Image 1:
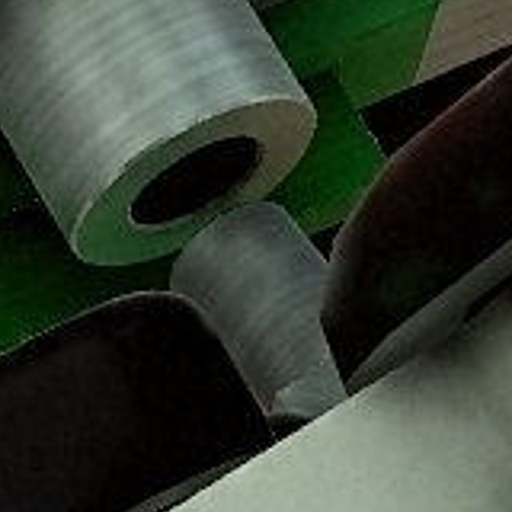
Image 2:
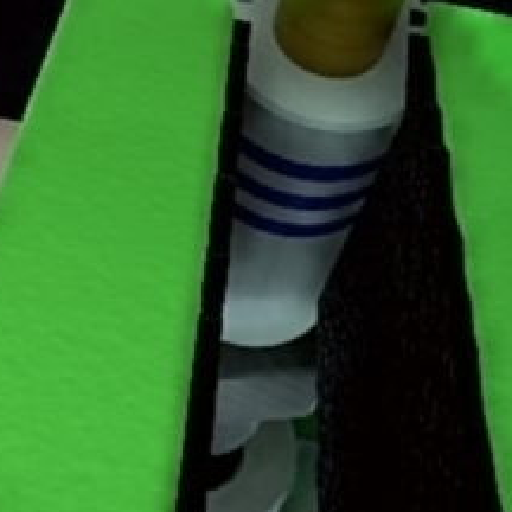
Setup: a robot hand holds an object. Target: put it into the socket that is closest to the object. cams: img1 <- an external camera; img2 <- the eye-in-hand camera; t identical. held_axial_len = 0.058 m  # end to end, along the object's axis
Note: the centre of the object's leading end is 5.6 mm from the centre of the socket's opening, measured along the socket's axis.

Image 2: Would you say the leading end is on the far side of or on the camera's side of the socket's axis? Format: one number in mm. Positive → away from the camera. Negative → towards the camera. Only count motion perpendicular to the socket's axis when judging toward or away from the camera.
0

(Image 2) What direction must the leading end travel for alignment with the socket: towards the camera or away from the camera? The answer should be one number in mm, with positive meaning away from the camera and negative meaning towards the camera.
0

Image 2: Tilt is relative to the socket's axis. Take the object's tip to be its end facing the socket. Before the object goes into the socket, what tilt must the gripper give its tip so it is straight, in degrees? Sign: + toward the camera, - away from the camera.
+13.1°

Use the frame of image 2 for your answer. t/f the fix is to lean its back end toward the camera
false
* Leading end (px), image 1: x=226, y=250
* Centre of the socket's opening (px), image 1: x=195, y=183
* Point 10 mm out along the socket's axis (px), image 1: x=263, y=297
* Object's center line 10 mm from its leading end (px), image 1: x=303, y=346
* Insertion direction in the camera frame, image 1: [-0.47, -0.83, 0.31]
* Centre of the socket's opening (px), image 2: x=188, y=437
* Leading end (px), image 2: x=205, y=400
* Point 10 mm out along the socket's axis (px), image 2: x=210, y=372
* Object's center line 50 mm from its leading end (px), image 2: x=326, y=44
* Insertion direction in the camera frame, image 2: [-0.25, 0.71, 0.66]
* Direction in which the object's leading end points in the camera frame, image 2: [-0.19, 0.55, 0.82]
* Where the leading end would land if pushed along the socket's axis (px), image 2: x=194, y=435
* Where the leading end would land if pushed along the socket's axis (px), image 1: x=189, y=187

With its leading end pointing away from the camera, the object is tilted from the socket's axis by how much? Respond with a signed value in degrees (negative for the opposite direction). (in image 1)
11.4

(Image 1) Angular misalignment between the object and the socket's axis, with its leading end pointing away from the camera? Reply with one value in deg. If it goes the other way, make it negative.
11.4

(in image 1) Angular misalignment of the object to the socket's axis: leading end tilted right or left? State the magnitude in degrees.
Left, 6.5 deg

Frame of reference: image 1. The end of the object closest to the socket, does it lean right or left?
It leans left.
